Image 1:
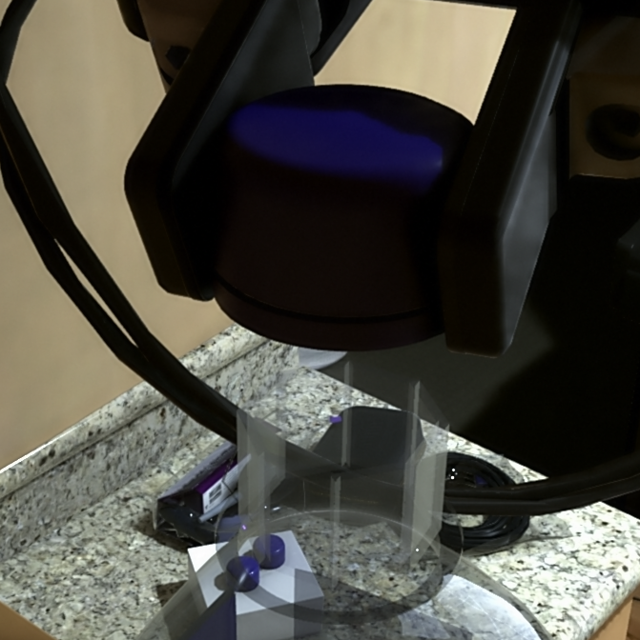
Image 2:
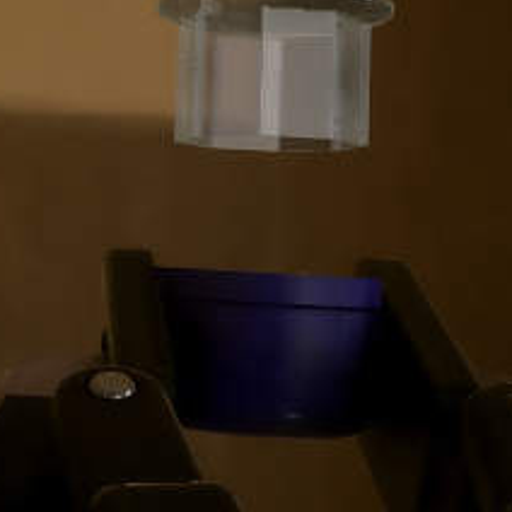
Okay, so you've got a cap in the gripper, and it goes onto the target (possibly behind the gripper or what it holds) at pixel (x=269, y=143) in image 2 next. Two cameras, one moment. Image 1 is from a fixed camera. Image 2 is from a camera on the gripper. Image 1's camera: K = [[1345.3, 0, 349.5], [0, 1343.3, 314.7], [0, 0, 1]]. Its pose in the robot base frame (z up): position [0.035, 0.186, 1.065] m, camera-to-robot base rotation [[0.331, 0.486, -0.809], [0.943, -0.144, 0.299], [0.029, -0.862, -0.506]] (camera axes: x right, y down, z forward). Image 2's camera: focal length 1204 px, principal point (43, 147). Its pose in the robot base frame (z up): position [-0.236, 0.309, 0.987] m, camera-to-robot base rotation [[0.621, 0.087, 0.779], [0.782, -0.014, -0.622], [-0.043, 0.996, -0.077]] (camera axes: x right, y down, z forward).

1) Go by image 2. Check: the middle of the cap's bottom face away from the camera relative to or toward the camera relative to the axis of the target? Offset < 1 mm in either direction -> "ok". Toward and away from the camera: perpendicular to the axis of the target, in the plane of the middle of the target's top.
toward
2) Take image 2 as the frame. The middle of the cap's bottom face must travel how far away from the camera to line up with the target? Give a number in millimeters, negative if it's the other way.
2.0
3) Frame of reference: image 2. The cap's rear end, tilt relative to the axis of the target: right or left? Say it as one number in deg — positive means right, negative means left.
-1
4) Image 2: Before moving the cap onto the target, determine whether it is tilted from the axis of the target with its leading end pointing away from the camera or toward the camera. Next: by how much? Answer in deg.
away, 1°
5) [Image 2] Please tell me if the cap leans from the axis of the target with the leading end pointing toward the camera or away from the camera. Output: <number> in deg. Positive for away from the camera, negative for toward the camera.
1
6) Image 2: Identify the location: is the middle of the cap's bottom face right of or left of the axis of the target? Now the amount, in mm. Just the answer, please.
left, 0.5 mm
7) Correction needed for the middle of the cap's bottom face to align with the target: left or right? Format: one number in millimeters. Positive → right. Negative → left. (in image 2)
0.5
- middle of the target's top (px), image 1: (342, 417)
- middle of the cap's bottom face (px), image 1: (345, 284)
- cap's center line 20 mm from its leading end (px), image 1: (348, 121)
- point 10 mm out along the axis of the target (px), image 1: (344, 347)
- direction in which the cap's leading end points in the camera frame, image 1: [-0.02, 0.87, 0.49]
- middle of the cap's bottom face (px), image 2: (261, 272)
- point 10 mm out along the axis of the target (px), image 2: (266, 218)
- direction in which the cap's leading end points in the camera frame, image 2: [0.06, -0.99, 0.09]
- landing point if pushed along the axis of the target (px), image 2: (265, 142)
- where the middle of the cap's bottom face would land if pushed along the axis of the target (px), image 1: (341, 407)
